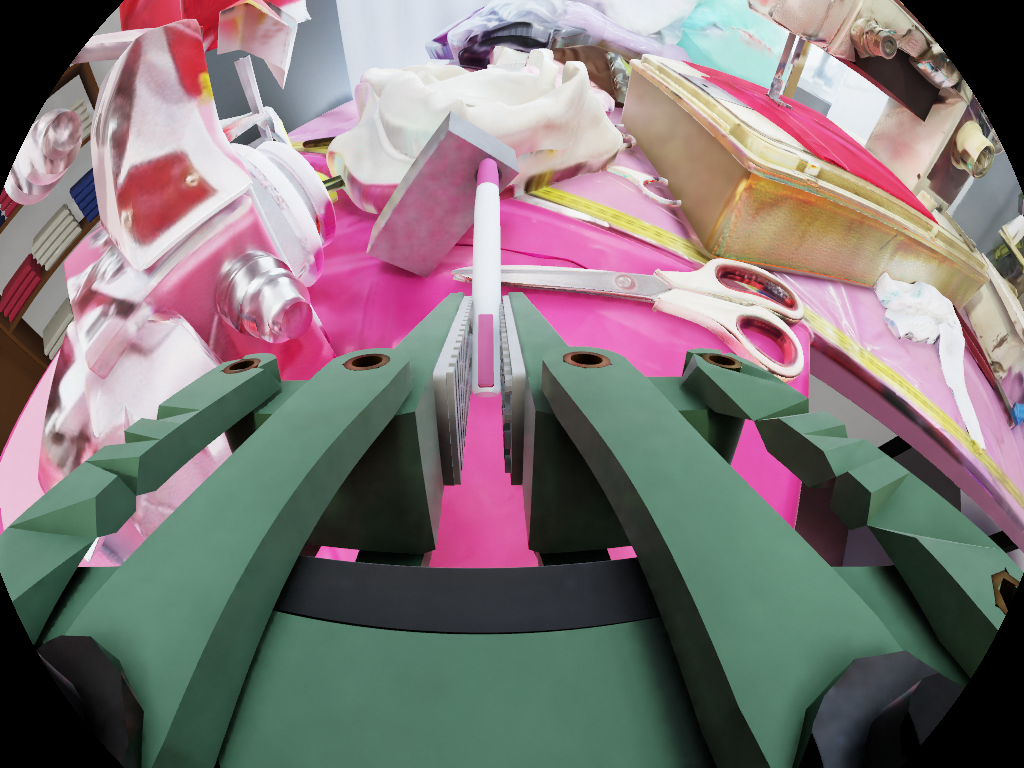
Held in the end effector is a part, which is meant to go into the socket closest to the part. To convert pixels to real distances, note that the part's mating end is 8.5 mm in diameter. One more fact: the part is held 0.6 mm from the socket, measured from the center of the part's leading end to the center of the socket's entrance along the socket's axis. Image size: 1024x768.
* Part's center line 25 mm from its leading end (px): (487, 205)
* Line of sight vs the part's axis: 41 degrees
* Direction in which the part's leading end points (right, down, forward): [-0.02, -0.96, 0.26]
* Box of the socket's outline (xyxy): [476, 165, 500, 185]
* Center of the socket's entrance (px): (488, 175)
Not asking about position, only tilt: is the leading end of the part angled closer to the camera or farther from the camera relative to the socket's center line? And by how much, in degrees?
14 degrees closer
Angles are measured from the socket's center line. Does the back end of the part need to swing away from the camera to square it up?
No
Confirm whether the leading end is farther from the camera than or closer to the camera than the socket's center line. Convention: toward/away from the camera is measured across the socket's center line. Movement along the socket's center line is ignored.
Closer
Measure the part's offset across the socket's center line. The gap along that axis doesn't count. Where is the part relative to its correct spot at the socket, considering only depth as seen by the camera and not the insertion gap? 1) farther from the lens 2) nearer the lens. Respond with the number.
2
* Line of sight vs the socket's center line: 29 degrees
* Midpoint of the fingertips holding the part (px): (486, 329)
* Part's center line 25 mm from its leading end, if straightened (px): (491, 192)
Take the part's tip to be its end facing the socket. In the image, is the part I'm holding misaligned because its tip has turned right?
Yes
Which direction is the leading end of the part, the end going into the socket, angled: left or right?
right
